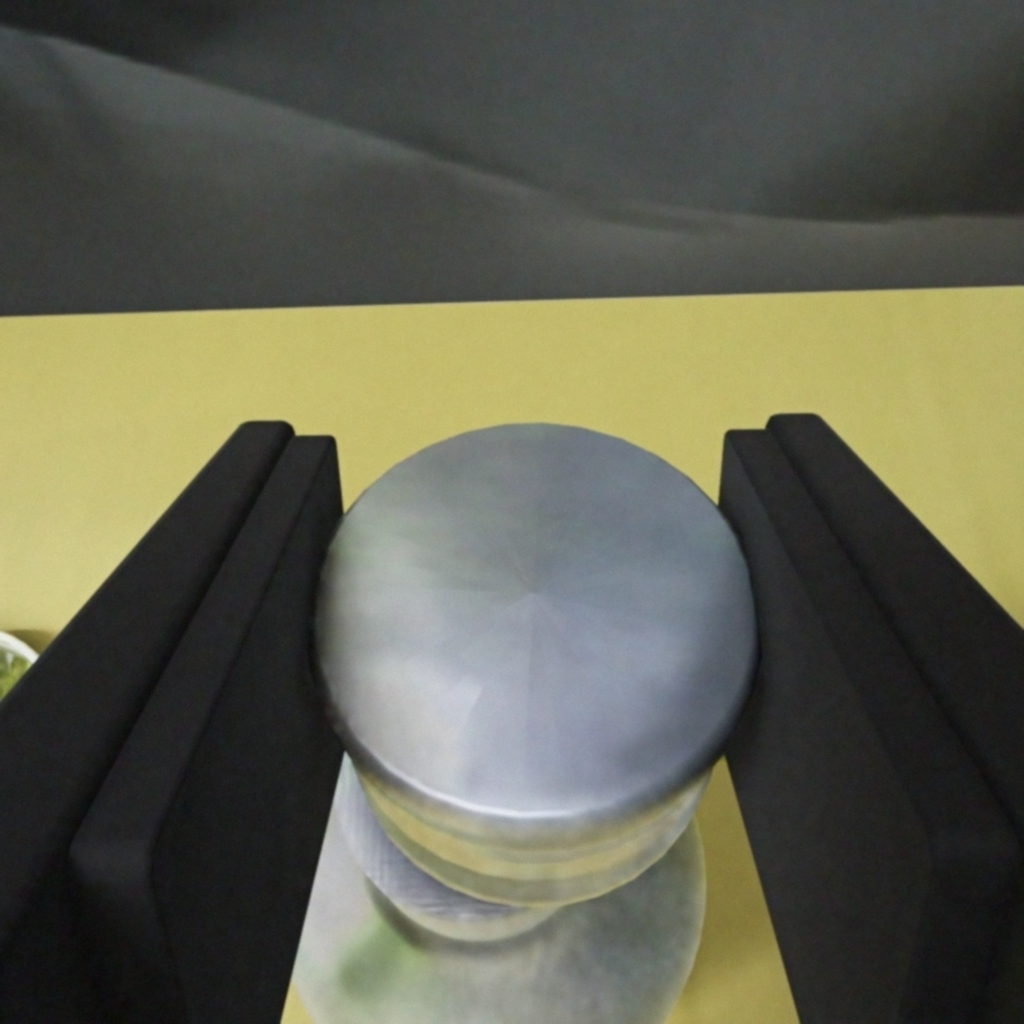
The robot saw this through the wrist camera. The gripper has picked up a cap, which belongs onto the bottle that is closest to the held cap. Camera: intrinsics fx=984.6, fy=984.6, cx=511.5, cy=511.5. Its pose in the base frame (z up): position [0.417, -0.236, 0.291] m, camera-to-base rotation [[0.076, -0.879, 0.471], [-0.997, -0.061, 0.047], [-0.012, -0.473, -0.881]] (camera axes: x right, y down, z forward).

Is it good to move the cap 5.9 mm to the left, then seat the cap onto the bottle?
No. Swing the cap's top 4 degrees toward the bottom of the picture, pivoting on its bottom. Then make that move, and slide it straight on.
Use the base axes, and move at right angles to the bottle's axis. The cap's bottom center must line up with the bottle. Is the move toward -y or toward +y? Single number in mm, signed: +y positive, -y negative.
5.9
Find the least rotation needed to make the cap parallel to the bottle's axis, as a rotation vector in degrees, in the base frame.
[0, -4, 0]
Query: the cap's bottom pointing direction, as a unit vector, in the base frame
[-0.08, -0.01, -1.00]
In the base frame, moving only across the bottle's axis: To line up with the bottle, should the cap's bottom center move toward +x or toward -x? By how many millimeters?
0.1 mm -x
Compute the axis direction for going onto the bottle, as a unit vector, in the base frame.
[0.00, 0.00, -1.00]
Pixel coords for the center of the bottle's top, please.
[471, 771]
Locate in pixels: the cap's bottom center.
[532, 722]
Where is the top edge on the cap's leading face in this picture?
[530, 567]
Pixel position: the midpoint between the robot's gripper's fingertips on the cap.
[530, 562]
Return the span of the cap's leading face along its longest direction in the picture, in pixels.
356
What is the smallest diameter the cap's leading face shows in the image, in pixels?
340
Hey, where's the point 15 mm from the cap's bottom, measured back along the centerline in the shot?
[533, 643]
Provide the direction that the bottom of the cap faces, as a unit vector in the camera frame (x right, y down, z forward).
[0.01, 0.54, 0.84]
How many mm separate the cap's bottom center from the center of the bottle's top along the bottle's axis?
Can't tell exactly when looking along the axis: probably 10 to 21 mm. A look from the side would settle it.
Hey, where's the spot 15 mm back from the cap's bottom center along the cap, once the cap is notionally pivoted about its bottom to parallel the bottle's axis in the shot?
[533, 659]
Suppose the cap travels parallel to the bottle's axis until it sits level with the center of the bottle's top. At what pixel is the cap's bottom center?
[531, 775]
